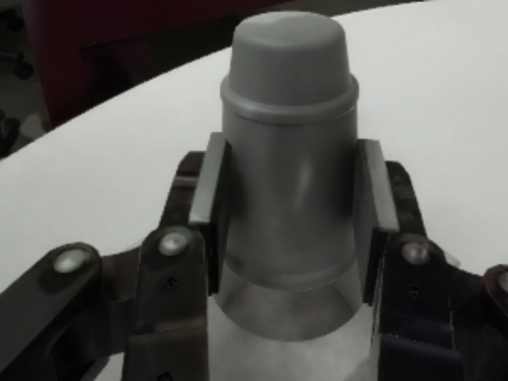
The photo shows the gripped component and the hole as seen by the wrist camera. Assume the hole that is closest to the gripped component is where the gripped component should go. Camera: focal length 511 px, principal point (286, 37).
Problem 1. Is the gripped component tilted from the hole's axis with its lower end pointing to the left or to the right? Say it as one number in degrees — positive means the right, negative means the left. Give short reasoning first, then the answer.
Lower end at (289, 235)
50 mm back along its center line: (291, 87)
If it were straight, that would be at (293, 102)
The difference has a component of 2.1 px to the left
At about 3.75 px/mm, that's 2.1 / 3.75 = 0.6 mm
Its back end leans asin(0.6 / 50) = 1° that way, so its lower end points to the right
So: +1
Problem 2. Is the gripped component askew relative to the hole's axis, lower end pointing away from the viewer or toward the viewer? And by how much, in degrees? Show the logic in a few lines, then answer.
If it were straight, the gripped component would be seen about 40° from end-on
It's seen about 49° from end-on
Its back end leans 49 - 40 = 9° away from the viewer, so its lower end points toward the viewer
So: Toward, 9°
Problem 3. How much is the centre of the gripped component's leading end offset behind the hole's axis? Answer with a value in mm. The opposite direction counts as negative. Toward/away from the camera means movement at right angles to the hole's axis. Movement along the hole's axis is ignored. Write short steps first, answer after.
Lower end at (289, 235), hole at (289, 259)
Gap along the axis ≈ 5.5 mm
Pushed straight in, it lands at (289, 248)
Its miss has a component of 11.5 px away from the viewer
Scale that way ≈ 2.76 px/mm
Offset = 11.5 / 2.76 = 4.2 mm
So: +4.2
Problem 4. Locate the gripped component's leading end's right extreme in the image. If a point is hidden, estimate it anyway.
(362, 237)
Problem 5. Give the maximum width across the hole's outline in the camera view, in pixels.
165 px
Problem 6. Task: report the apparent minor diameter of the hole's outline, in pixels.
143 px
